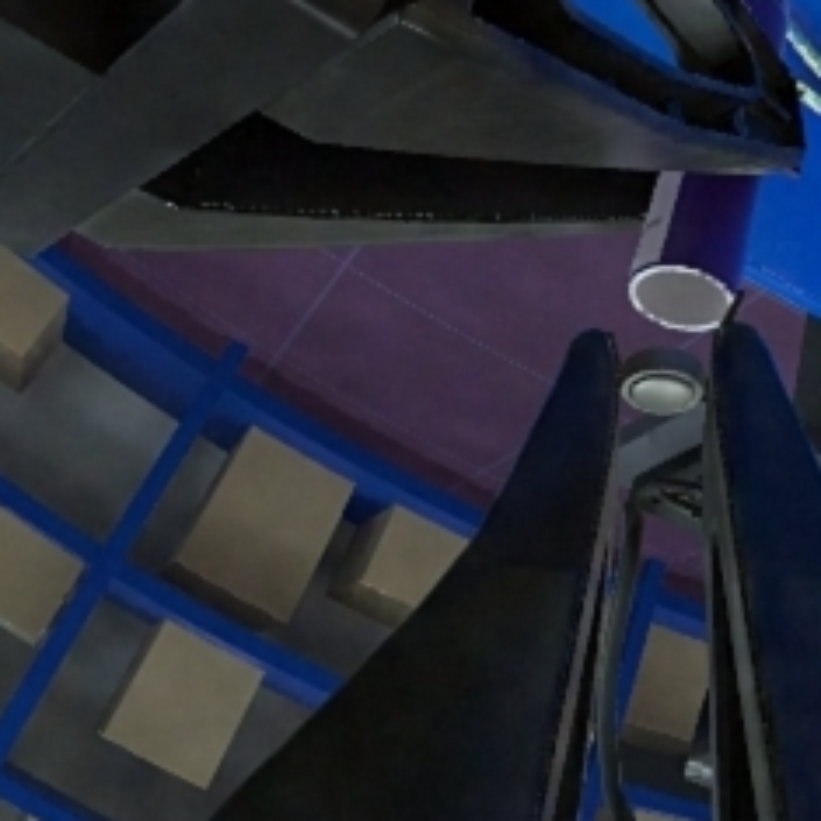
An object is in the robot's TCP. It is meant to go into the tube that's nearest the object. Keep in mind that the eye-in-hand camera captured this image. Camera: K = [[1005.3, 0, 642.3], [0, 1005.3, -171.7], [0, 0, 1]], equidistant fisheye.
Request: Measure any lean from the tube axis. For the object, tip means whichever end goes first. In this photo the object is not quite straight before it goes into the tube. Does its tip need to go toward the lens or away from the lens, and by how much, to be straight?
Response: Toward the lens, 6°
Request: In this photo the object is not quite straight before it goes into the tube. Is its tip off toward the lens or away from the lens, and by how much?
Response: Away from the lens, 6°
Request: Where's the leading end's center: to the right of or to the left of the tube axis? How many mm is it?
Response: 0 mm
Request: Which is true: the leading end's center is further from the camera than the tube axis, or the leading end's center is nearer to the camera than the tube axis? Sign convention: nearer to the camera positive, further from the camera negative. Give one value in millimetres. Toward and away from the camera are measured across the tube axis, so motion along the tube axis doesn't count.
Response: 2
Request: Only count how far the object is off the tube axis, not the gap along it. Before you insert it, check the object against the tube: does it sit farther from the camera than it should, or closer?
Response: Closer
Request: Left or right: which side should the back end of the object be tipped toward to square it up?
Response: Left
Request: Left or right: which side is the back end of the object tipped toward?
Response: Right
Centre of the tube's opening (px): (681, 298)
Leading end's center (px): (662, 370)
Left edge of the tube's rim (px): (635, 287)
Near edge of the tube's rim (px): (688, 271)
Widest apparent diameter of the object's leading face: 84 px
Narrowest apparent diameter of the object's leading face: 48 px
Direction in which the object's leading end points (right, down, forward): [0.04, -0.38, 0.92]
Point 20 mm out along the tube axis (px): (640, 446)
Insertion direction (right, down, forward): [0.23, -0.44, 0.87]
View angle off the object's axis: 53°
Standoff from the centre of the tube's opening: 12 mm
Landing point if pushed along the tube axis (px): (685, 287)
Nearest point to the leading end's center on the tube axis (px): (659, 380)
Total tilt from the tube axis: 12°
